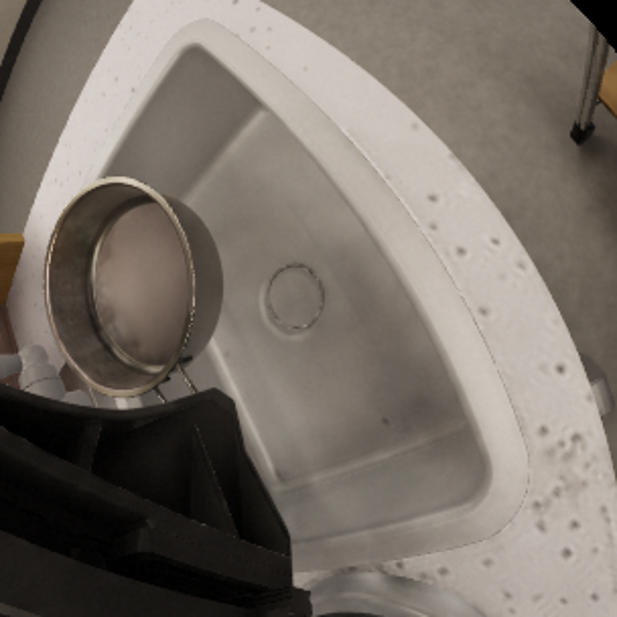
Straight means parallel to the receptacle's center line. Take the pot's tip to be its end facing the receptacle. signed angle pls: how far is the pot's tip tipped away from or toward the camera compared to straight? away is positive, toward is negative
+10.5°

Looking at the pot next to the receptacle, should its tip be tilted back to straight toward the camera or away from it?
Its tip should be tilted back toward the camera.

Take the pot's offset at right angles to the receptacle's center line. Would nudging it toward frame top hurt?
Yes

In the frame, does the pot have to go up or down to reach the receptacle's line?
It has to go down in the frame.

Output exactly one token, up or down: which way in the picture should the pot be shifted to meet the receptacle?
down

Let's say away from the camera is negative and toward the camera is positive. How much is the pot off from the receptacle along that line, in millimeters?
-26 mm

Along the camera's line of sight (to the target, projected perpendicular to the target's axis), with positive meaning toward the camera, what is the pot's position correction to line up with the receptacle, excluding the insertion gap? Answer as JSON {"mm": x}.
{"mm": 26}

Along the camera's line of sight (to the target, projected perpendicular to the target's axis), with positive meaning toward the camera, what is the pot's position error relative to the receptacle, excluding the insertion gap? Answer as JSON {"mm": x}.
{"mm": -26}
